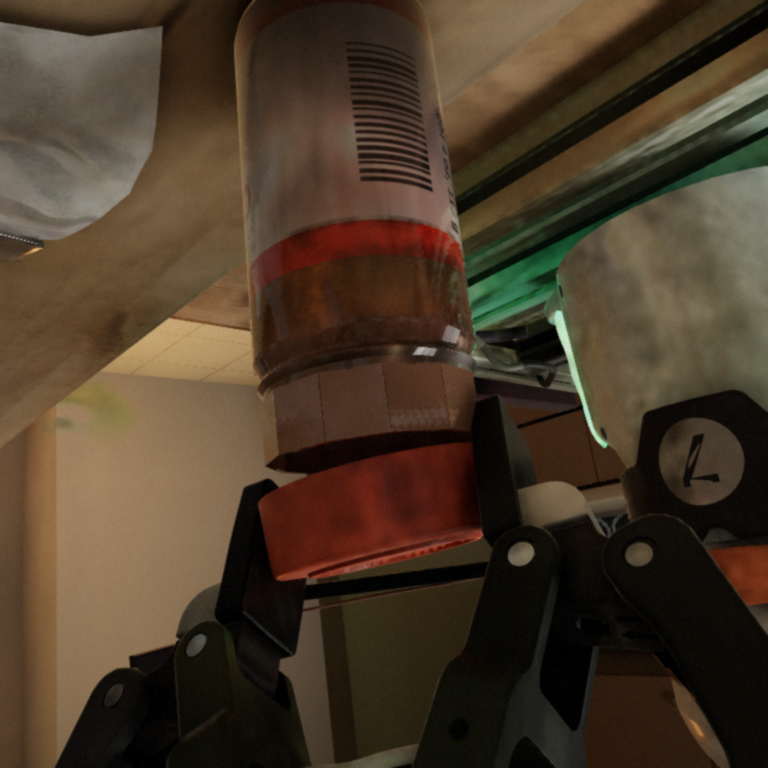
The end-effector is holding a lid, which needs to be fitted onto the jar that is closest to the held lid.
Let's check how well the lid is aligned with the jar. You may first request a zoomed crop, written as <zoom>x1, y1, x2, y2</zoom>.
<zoom>170, 280, 570, 680</zoom>
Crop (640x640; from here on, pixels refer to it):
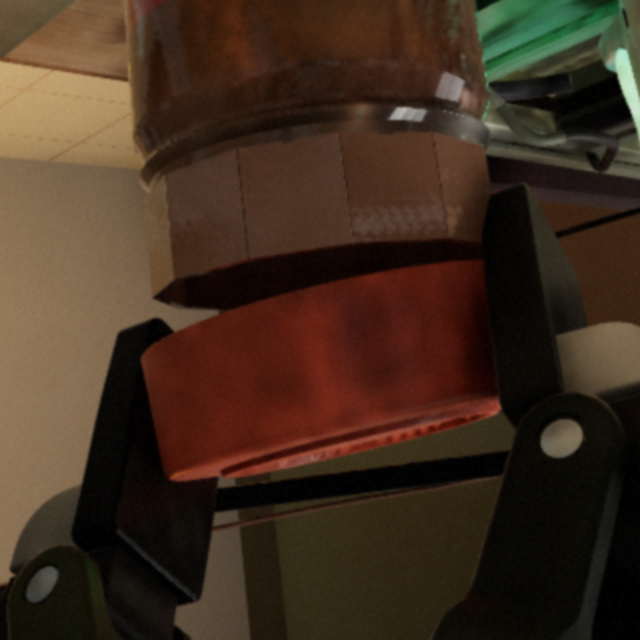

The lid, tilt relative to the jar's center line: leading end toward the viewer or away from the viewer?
away

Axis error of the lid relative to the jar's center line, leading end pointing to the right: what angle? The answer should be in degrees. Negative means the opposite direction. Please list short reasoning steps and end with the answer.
Leading end at [334, 317]
10 mm back along its center line: [350, 385]
If it were straight, that would be at [343, 387]
The difference has a component of 7.3 px to the right
At about 7.0 px/mm, that's 7.3 / 7.0 = 1.0 mm
Its back end leans asin(1.0 / 10) = 6° that way, so its leading end points to the left
Answer: -6
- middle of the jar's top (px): [330, 279]
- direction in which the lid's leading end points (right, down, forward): [-0.23, -0.93, 0.28]
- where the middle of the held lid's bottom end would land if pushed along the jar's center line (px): [330, 283]
